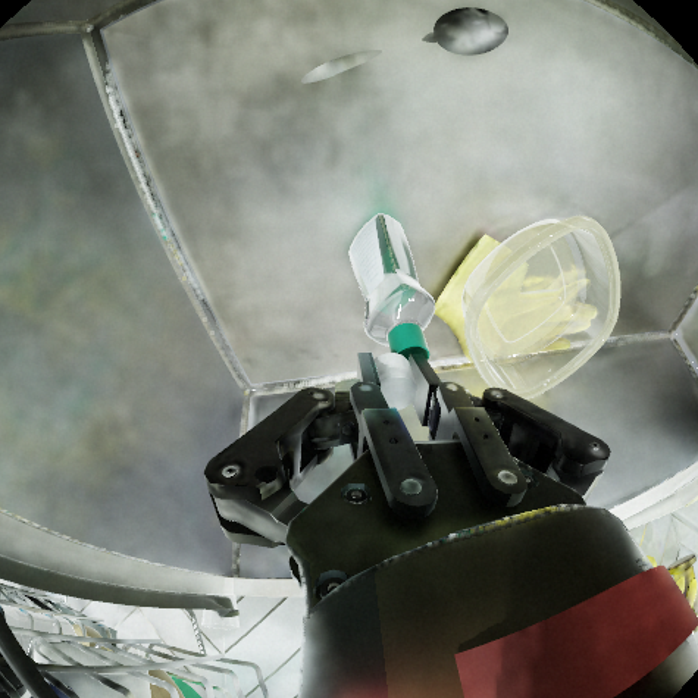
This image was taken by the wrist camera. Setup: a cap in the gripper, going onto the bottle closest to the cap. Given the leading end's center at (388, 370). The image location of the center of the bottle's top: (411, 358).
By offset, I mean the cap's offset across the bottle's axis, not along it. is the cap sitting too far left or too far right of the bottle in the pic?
too far left
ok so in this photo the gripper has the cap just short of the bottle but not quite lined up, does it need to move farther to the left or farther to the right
farther to the right
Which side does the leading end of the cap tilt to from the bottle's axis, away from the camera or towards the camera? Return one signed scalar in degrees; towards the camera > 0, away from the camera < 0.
-13
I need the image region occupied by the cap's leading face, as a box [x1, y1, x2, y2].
[366, 352, 410, 386]
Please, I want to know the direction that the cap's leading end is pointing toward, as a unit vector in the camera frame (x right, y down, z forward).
[-0.03, -0.63, 0.78]
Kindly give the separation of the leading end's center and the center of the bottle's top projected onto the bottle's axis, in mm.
5 mm
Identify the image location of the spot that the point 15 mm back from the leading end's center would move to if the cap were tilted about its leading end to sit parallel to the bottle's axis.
(393, 394)
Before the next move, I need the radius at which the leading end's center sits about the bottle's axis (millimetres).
13 mm
